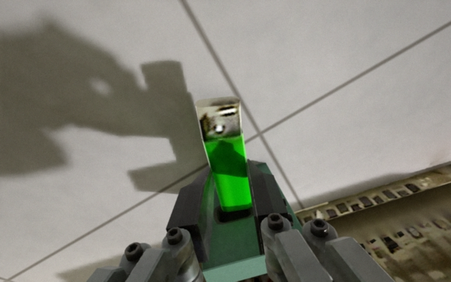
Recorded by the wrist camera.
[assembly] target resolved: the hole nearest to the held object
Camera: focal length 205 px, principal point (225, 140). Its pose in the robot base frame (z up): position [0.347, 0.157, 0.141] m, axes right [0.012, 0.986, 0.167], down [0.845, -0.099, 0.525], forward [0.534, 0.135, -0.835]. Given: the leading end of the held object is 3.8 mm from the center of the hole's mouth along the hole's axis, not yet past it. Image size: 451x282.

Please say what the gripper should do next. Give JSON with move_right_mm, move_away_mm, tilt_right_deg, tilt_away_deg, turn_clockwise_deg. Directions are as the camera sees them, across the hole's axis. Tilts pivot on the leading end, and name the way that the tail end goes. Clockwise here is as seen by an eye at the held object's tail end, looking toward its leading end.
{"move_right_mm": -3.2, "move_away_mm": -3.2, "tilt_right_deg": 1, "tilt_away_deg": 0, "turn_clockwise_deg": -7}
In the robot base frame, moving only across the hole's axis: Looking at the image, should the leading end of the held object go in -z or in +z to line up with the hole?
+z
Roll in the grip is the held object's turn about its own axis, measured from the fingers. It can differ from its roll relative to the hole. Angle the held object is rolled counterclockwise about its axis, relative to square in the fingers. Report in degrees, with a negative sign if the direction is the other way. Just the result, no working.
+3
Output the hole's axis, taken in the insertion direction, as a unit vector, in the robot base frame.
[0.99, 0.13, 0.00]
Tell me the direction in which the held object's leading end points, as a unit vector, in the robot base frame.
[0.99, 0.15, 0.01]
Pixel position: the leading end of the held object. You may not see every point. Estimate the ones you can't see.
(236, 203)
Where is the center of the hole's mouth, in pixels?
(233, 211)
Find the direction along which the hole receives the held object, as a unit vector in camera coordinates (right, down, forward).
[0.14, 0.82, 0.55]
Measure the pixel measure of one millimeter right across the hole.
1.4
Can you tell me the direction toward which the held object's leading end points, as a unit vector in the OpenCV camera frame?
[0.16, 0.82, 0.54]
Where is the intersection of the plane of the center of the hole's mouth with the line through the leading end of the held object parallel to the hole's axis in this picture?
(237, 207)
